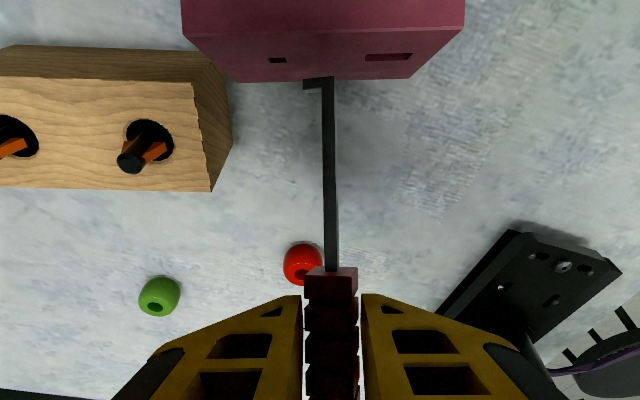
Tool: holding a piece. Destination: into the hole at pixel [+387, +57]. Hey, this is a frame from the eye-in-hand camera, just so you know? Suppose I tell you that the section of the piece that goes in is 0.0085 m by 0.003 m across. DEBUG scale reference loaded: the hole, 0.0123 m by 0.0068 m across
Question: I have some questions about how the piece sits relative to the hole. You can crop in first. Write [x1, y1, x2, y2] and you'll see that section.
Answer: [180, 0, 480, 300]
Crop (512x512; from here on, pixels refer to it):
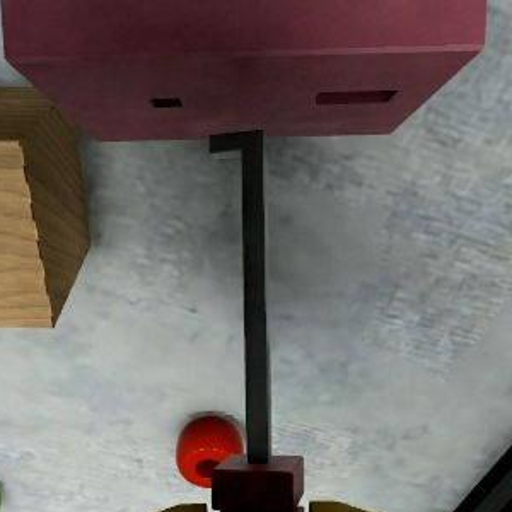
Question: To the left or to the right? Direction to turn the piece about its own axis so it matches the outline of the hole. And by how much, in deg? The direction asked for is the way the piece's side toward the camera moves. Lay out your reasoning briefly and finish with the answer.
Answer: Across its leading end, its midline runs from (211, 137) to (265, 131)
Matched to the hole, that would run from (210, 135) to (265, 134)
So it's rolled about 14° to the left
Answer: Right, 14°
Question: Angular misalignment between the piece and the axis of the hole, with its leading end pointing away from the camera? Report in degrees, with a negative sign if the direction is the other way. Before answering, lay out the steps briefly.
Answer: Leading end at (237, 134)
50 mm back along its center line: (243, 461)
If it were straight, that would be at (245, 451)
The difference has a component of 12.7 px nearer to the camera
At about 2.11 px/mm, that's 12.7 / 2.11 = 6.0 mm
Its rear end leans asin(6.0 / 50) = 7° that way, so its leading end points further from the camera
Answer: 7
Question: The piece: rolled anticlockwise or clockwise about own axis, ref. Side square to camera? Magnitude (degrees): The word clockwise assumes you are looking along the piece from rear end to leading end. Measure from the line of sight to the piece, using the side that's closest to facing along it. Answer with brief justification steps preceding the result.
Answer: Across its leading end, its midline runs from (211, 137) to (265, 131)
Square to the camera, that would run from (210, 135) to (265, 134)
So it's rolled about 14° anticlockwise
Answer: Anticlockwise, 14°
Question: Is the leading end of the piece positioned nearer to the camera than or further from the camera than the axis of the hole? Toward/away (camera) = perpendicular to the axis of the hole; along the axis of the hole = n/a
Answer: Nearer
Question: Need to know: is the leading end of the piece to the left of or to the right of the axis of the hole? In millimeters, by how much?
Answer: Left, 18.1 mm
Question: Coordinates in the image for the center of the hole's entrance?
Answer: (354, 97)
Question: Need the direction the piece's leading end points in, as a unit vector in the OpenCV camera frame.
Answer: [-0.02, -1.00, 0.00]
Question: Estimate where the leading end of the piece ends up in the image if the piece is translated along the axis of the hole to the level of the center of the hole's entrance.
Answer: (236, 91)
